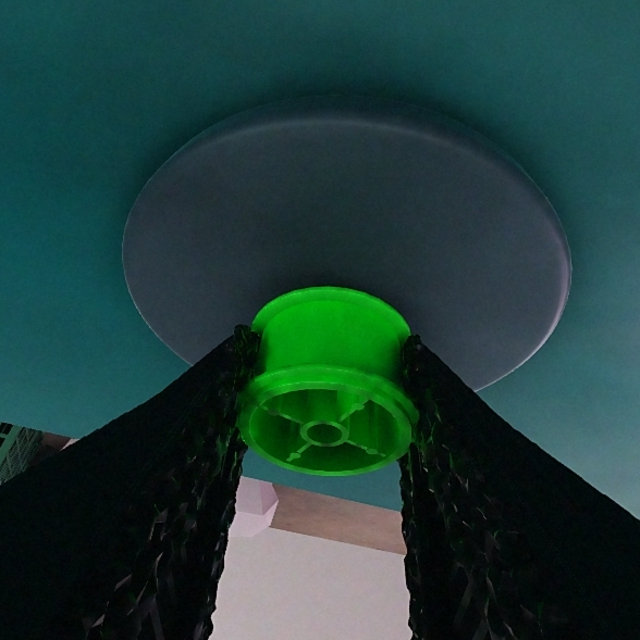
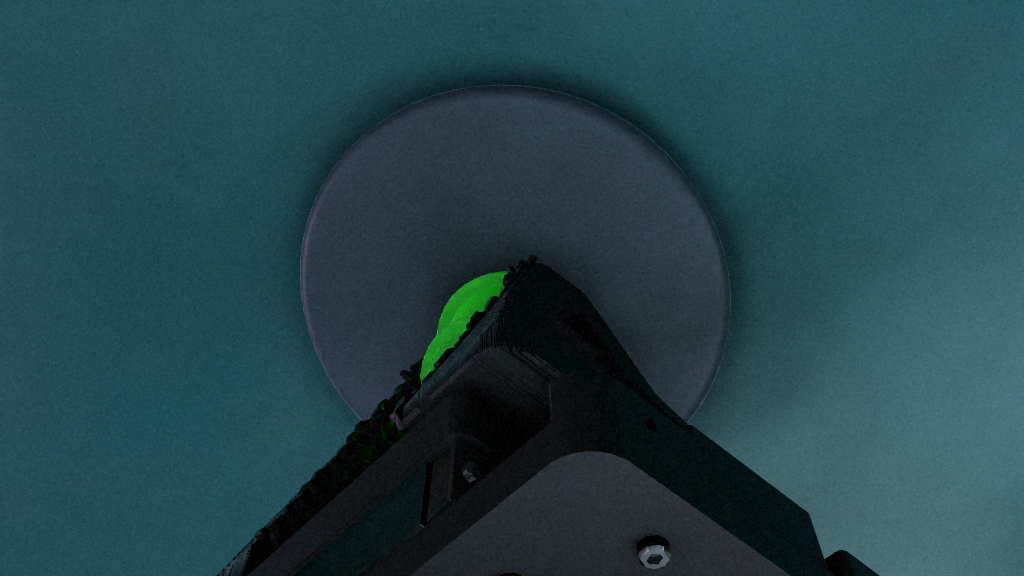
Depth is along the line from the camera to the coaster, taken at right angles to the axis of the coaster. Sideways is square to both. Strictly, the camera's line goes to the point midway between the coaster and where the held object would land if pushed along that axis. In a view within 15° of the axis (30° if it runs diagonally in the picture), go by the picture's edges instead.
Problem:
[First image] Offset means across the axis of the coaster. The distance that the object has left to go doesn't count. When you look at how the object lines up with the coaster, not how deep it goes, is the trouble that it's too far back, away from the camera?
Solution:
No
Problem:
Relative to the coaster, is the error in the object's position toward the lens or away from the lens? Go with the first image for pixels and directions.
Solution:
Toward the lens
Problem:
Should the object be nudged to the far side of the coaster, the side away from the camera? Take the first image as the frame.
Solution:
Yes
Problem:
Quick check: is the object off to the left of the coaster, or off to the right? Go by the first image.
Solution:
It's off to the left.
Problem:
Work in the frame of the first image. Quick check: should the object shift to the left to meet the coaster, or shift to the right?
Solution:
It should shift to the right.
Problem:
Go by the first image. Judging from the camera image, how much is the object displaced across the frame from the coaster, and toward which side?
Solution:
1.3 mm toward the left
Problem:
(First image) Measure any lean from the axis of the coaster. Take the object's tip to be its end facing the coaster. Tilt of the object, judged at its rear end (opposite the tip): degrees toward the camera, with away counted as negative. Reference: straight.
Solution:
5°
